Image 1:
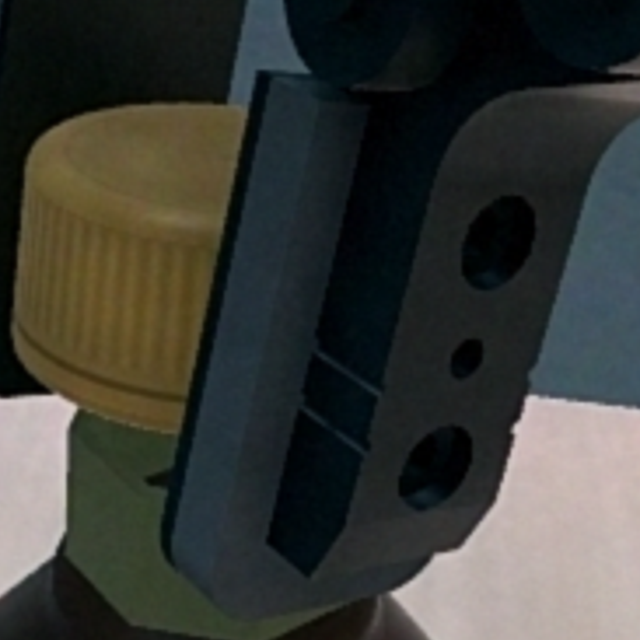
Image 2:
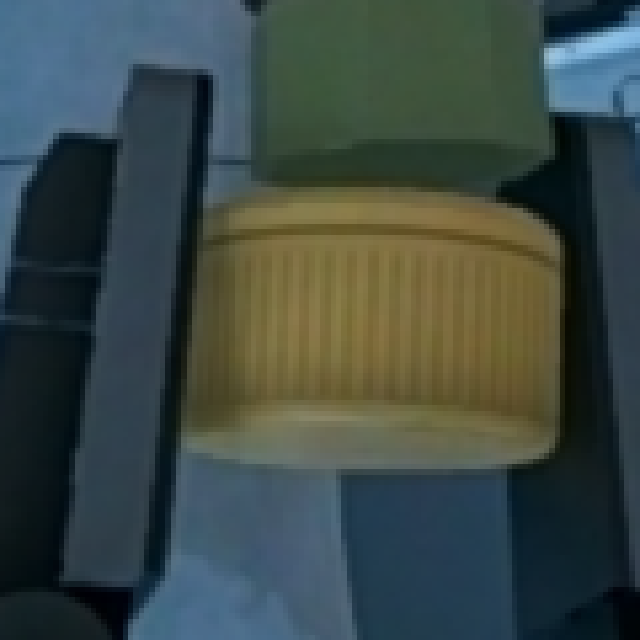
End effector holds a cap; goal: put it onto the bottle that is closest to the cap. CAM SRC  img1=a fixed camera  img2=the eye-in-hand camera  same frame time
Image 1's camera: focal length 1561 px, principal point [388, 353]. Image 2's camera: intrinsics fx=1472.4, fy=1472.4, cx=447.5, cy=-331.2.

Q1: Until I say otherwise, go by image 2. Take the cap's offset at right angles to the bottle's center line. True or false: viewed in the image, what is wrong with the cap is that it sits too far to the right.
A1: False
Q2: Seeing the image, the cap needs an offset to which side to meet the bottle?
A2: The right
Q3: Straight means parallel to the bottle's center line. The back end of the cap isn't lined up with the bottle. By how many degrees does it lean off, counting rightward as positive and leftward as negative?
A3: -5°
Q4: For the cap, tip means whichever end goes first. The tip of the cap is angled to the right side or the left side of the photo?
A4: It is angled to the right side.
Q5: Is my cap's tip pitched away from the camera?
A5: Yes.
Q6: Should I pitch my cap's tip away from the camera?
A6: No.
